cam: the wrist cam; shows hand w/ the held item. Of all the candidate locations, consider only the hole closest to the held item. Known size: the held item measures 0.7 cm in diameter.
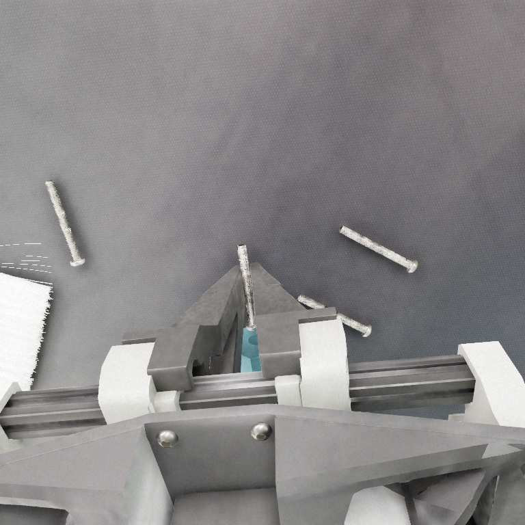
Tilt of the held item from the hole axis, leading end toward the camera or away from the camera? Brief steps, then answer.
If it were straight, the held item would be seen about 61° from end-on
It's seen about 58° from end-on
Its rear end leans 61 - 58 = 3° toward the camera, so its leading end points away from the camera
Final answer: Away

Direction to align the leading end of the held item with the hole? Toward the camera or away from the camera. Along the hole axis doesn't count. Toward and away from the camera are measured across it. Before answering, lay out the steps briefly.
Leading end at (253, 328), hole at (258, 339)
Gap along the axis ≈ 5.0 mm
Pushed straight in, it lands at (255, 338)
Its miss has a component of 1.7 px away from the camera
Scale that way ≈ 1.09 px/mm
Offset = 1.7 / 1.09 = 1.6 mm
Final answer: Toward
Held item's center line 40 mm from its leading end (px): (242, 250)
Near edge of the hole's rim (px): (259, 344)
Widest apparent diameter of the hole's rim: 21 px
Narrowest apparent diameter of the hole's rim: 11 px
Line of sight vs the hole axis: 59°
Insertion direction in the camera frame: [0.13, 0.92, 0.36]
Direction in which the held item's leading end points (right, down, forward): [0.12, 0.90, 0.41]
